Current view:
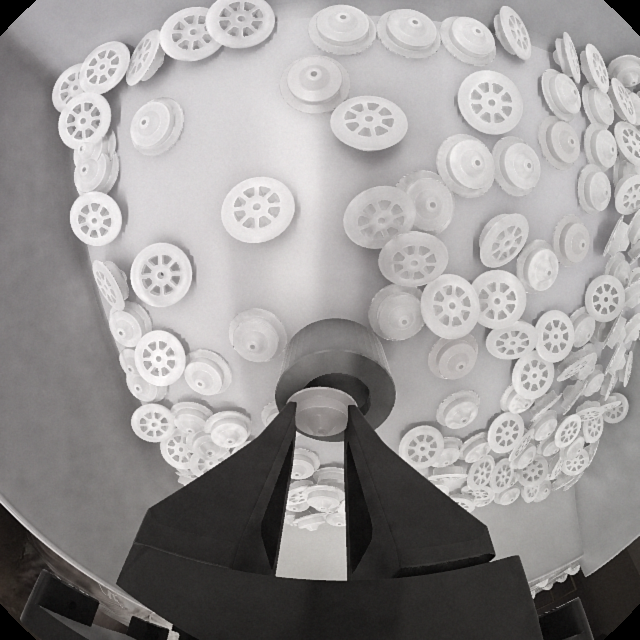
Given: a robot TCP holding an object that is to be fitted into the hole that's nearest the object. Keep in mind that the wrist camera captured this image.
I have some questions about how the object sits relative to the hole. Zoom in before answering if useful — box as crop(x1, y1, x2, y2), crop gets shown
crop(210, 300, 380, 470)
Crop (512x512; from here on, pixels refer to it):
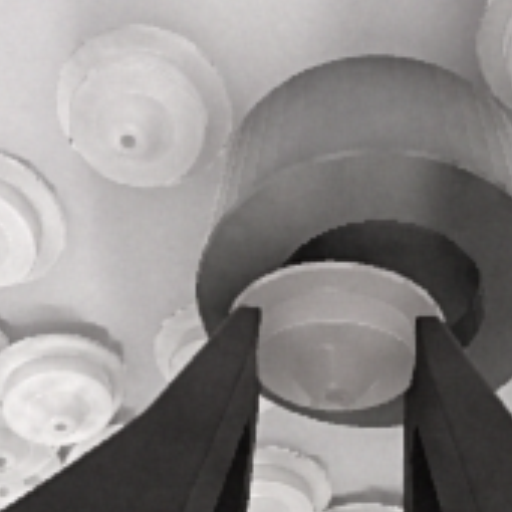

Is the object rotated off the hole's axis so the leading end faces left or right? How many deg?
1 deg right

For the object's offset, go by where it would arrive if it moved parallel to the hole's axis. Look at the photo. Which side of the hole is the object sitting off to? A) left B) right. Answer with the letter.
A

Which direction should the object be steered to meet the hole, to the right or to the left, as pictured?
It should be steered to the right.

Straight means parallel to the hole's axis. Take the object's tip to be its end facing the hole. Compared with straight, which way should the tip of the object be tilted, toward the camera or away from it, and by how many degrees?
Away from the camera, 12°

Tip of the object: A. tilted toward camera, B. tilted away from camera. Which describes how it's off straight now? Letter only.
A

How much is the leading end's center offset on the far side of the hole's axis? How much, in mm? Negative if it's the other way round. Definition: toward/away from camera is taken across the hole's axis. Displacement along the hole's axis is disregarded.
0

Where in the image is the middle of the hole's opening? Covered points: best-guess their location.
[378, 308]

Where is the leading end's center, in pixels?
[336, 324]

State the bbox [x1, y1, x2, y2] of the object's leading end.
[229, 255, 444, 381]

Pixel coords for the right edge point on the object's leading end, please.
[444, 324]

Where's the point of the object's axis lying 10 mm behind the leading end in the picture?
[334, 387]

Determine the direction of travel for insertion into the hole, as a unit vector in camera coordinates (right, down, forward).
[0.02, -0.41, 0.91]

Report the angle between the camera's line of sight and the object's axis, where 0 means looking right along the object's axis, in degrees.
54

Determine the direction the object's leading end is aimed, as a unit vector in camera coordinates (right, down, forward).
[0.04, -0.60, 0.80]

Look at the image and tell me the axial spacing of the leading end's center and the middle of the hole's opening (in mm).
4

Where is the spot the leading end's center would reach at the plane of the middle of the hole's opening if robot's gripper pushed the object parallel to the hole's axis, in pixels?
[337, 306]
